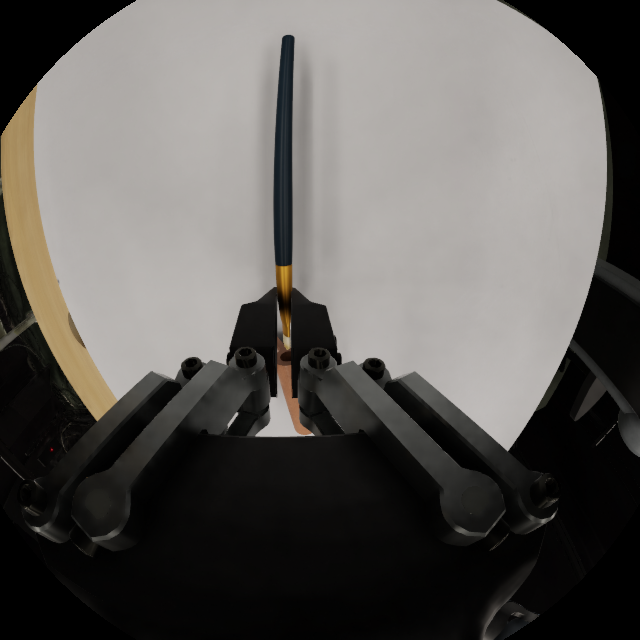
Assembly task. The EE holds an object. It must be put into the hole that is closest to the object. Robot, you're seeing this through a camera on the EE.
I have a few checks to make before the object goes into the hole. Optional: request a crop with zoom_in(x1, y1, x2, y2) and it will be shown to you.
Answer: zoom_in(240, 310, 340, 410)
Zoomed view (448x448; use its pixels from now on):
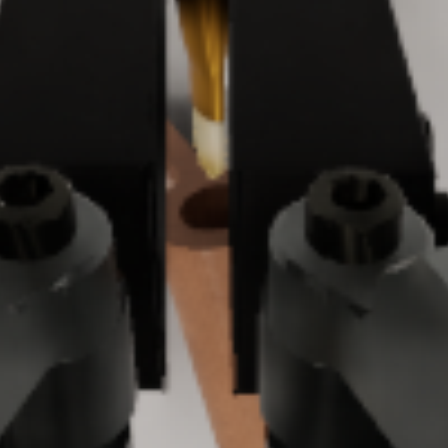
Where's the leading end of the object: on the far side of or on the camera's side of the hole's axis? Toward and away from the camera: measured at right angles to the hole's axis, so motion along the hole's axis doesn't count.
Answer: far side
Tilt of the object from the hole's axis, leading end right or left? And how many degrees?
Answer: left, 8 degrees
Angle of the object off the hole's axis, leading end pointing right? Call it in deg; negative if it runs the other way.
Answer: -8
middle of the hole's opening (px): x=216, y=206
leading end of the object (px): x=211, y=176
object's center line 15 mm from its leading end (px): x=205, y=59
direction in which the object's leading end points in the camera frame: [-0.02, 0.89, 0.46]
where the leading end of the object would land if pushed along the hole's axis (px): x=216, y=197
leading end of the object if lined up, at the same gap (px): x=211, y=185
